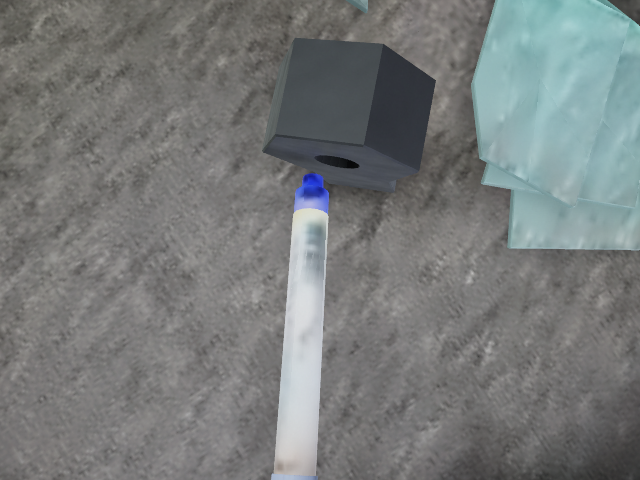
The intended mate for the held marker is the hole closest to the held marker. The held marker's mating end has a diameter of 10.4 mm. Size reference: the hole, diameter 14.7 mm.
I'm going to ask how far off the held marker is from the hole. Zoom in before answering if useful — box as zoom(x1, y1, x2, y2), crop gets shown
zoom(200, 110, 380, 290)
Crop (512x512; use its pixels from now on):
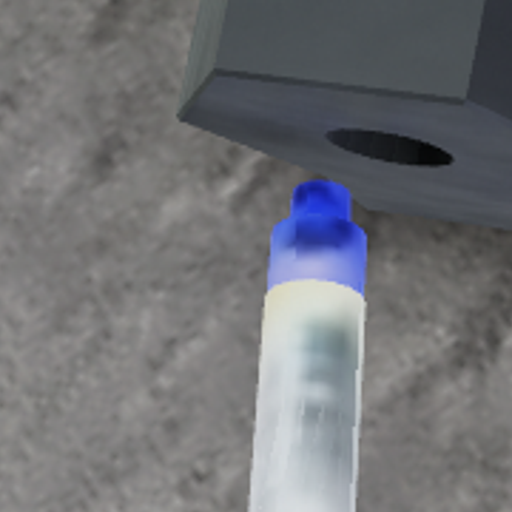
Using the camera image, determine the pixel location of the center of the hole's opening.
[389, 148]
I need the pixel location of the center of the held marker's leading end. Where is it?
[321, 194]
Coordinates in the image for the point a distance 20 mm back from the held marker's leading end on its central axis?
[311, 359]
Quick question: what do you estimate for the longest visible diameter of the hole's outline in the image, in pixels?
130
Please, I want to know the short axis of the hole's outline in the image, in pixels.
28
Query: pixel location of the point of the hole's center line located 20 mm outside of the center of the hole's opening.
[355, 321]
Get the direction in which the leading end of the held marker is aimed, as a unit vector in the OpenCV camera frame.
[0.05, -0.92, 0.38]
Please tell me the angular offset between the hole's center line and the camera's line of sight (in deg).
78
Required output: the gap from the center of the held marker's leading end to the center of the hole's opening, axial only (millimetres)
7
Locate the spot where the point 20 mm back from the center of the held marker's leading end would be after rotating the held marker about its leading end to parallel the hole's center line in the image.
[286, 369]
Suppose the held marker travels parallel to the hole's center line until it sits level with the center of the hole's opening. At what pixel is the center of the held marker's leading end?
[333, 135]
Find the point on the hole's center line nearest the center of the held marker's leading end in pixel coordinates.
[377, 207]
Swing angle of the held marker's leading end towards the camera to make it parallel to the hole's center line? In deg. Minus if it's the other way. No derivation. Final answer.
19
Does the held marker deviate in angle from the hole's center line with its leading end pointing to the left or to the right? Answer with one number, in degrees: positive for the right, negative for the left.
-7
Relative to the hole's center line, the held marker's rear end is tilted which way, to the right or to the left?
right
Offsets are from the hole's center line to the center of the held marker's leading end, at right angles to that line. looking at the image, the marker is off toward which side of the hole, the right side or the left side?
the left side
